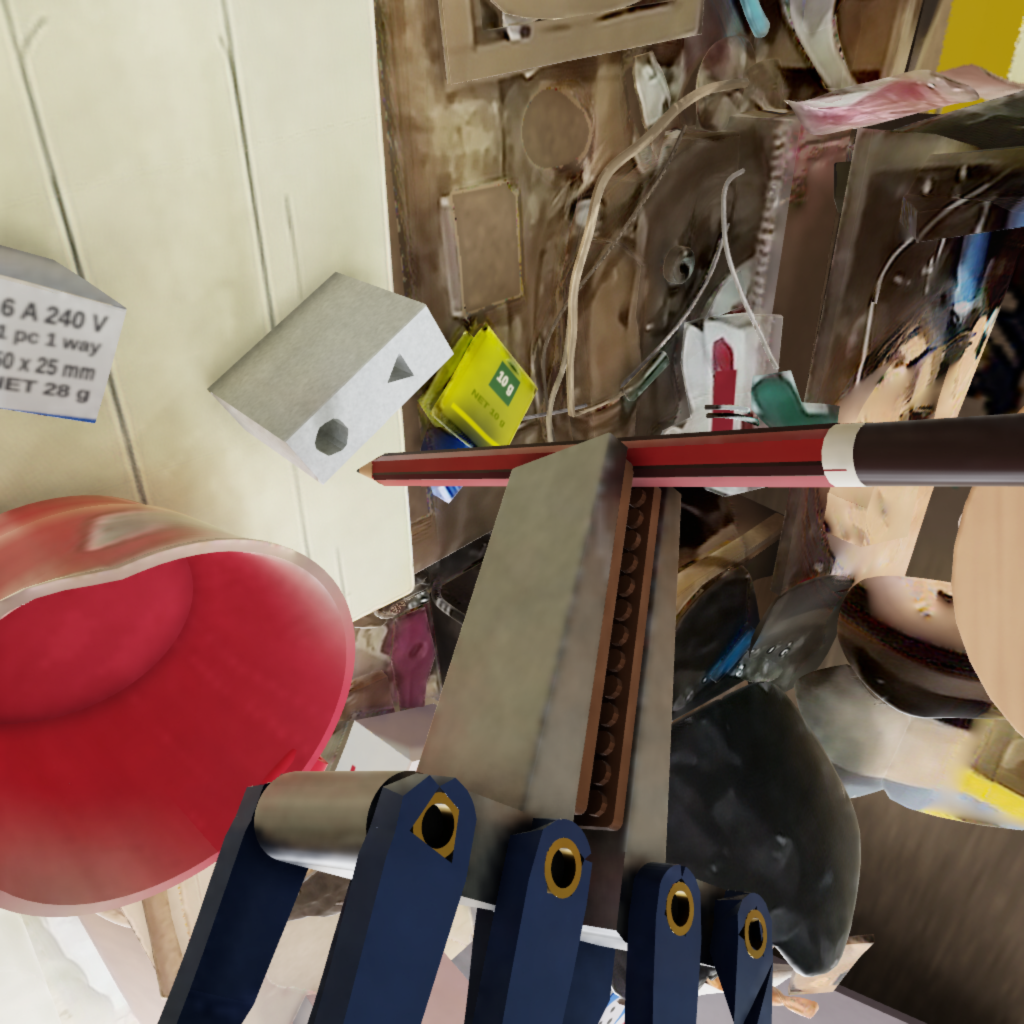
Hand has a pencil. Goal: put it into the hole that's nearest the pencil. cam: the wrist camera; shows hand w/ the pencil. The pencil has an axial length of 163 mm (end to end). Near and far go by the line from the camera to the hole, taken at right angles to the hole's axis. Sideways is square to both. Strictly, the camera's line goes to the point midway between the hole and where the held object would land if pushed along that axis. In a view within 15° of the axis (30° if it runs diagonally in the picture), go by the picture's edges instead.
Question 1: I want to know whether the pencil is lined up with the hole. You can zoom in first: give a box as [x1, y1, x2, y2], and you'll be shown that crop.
[260, 370, 450, 560]
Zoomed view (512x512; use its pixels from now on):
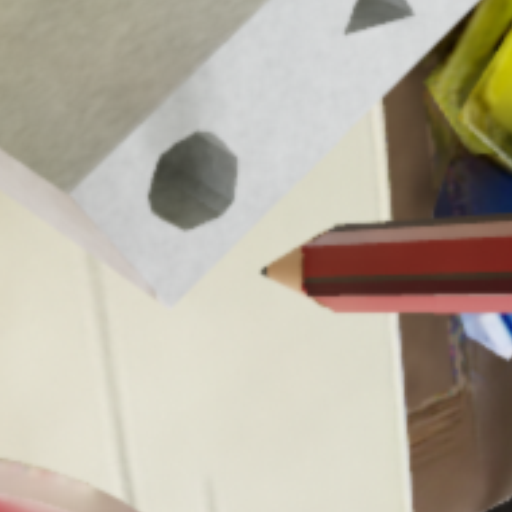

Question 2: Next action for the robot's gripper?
Swing the pencil's tail end 15 degrees down in the image and 18 degrees away from the camera, pivoting on its leading end. Move the pencil 4.0 mm up in the image. Then guide it straight in.
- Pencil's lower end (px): [262, 271]
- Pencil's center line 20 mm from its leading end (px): [360, 268]
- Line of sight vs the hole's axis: 37 degrees
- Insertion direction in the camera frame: [-0.67, -0.39, 0.63]
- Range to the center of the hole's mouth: 22.4 cm
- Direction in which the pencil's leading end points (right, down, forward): [-0.61, -0.03, 0.80]

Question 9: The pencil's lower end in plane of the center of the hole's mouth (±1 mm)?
No
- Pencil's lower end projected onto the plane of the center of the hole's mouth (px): [171, 213]
